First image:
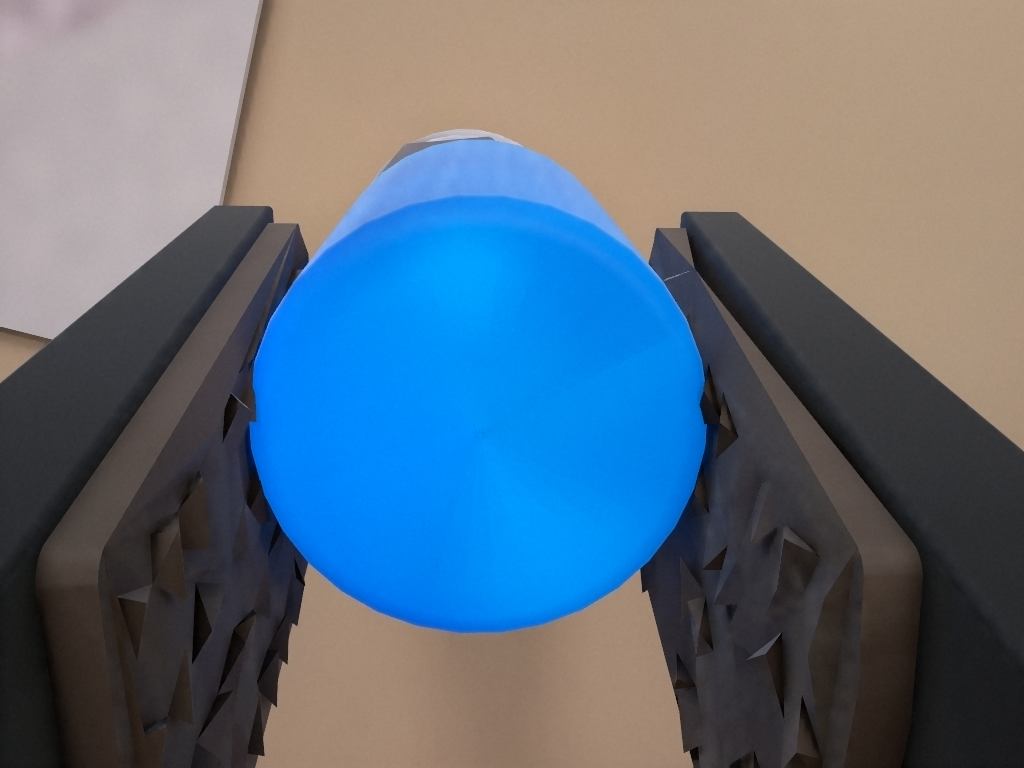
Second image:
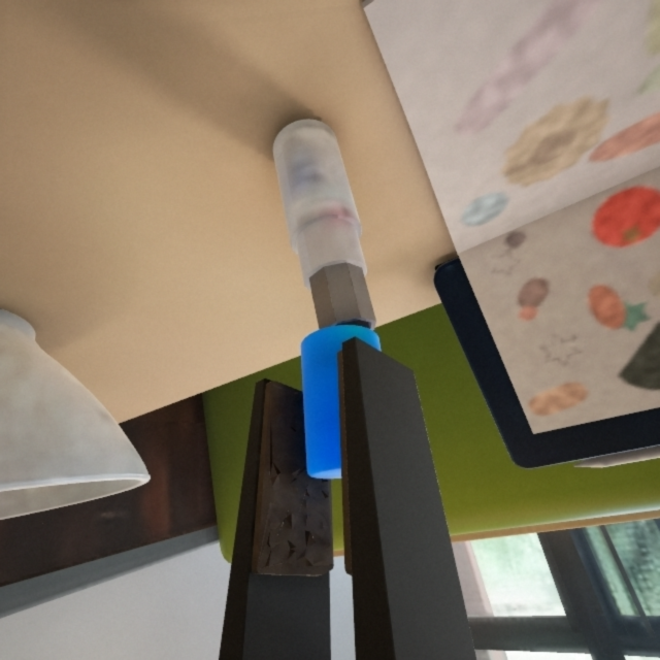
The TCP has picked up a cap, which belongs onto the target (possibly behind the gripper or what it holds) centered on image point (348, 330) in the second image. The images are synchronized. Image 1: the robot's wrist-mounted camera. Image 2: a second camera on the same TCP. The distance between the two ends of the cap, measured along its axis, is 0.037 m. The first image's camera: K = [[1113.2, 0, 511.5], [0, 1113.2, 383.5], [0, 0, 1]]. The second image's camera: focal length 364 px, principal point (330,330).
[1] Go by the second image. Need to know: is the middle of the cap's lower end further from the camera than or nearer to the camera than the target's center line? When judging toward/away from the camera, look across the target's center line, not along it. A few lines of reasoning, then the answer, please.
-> Leading end at (339,343), target at (348,330)
Gap along the axis ≈ 4.2 mm
Pushed straight on, it lands at (337,331)
Its miss has a component of 2.1 px nearer to the camera
Scale that way ≈ 1.15 px/mm
Offset = 2.1 / 1.15 = 1.8 mm
Answer: Nearer
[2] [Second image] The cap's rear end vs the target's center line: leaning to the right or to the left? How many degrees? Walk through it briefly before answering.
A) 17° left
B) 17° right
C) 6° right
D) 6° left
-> Leading end at (339,343)
10 mm back along its center line: (343,374)
If it were straight, that would be at (346,374)
The difference has a component of 3.3 px to the left
At about 3.4 px/mm, that's 3.3 / 3.4 = 1.0 mm
Its rear end leans asin(1.0 / 10) = 6° that way, so its leading end points to the right
Answer: D
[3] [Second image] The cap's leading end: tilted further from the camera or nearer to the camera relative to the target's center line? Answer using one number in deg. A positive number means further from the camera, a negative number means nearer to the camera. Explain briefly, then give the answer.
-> Leading end at (339,343)
10 mm back along its center line: (343,374)
If it were straight, that would be at (346,374)
The difference has a component of 1.0 px nearer to the camera
At about 0.86 px/mm, that's 1.0 / 0.86 = 1.2 mm
Its rear end leans asin(1.2 / 10) = 7° that way, so its leading end points further from the camera
Answer: 7
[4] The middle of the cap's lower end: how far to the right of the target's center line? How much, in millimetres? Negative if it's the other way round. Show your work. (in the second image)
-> Leading end at (339,343), target at (348,330)
Gap along the axis ≈ 4.2 mm
Pushed straight on, it lands at (337,331)
Its miss has a component of 10.9 px to the left
Scale that way ≈ 3.2 px/mm
Offset = 10.9 / 3.2 = 3.4 mm
Answer: -3.4
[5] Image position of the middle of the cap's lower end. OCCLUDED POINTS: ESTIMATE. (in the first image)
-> (477,286)
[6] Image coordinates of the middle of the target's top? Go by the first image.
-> (457,243)
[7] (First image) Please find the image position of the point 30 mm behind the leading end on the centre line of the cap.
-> (479,392)
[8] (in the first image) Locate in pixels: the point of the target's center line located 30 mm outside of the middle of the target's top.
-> (443,251)
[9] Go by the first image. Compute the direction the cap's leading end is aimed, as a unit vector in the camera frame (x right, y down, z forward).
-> [-0.03, -0.29, 0.96]
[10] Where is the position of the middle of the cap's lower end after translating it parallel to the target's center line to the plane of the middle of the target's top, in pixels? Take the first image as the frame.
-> (477,283)
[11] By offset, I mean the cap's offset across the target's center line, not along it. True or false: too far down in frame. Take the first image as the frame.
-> True
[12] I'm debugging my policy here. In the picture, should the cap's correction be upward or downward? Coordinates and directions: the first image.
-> Upward
